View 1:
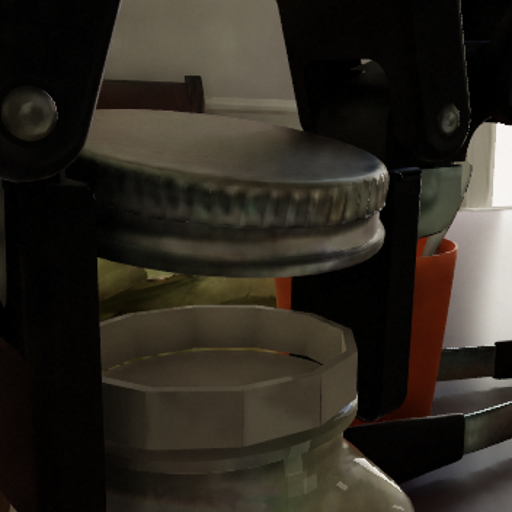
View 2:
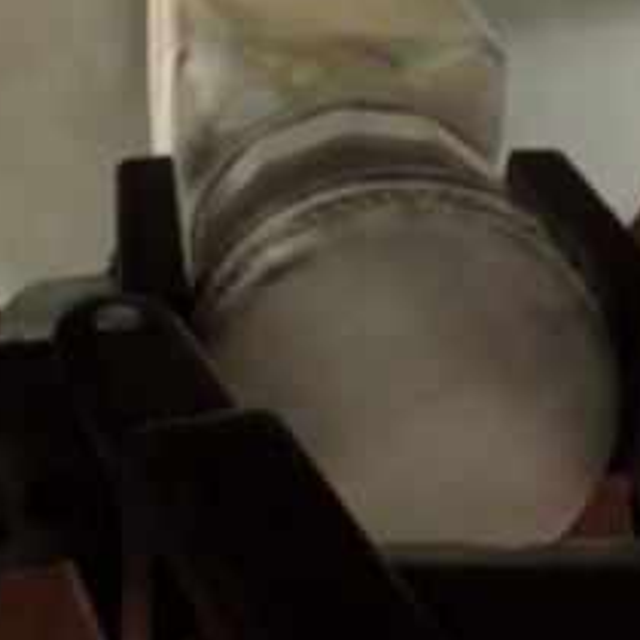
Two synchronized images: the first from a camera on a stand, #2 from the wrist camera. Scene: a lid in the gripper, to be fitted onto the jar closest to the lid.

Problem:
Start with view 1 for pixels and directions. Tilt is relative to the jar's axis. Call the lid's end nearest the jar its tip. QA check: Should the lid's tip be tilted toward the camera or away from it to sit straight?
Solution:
The tip should be tilted 8.8° toward the camera.

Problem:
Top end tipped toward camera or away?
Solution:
toward

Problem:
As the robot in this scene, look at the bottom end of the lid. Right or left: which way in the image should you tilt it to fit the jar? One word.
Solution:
right

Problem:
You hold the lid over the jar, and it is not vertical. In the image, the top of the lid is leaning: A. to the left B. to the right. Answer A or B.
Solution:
B
